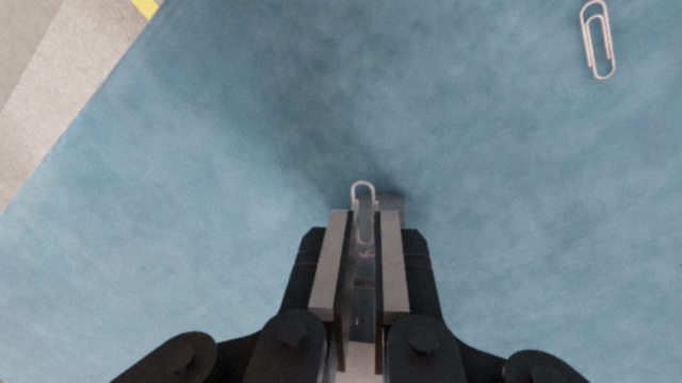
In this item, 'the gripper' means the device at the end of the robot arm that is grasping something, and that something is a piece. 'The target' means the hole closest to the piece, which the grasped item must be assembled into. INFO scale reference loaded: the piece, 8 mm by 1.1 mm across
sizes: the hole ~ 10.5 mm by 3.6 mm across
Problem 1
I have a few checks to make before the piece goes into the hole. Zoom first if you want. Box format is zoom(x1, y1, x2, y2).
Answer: zoom(300, 160, 450, 310)
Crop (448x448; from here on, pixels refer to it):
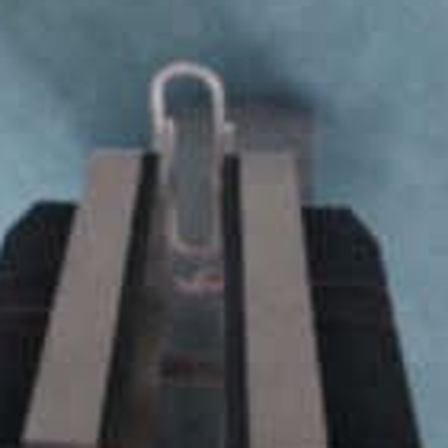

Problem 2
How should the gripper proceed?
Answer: Roll the piece 4° counterclockwise, as seen from its tail end. Then guide it straight in.

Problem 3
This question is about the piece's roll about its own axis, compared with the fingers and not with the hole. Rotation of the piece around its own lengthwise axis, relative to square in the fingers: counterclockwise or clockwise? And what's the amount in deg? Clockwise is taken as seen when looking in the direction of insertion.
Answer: 8° clockwise
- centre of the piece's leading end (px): (195, 292)
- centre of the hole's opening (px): (197, 369)
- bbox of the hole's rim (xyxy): [150, 355, 245, 383]
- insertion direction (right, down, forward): [0.07, 0.87, 0.49]
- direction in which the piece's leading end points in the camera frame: [0.05, 0.86, 0.51]
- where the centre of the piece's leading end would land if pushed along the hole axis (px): (197, 365)
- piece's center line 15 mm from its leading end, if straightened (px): (190, 176)
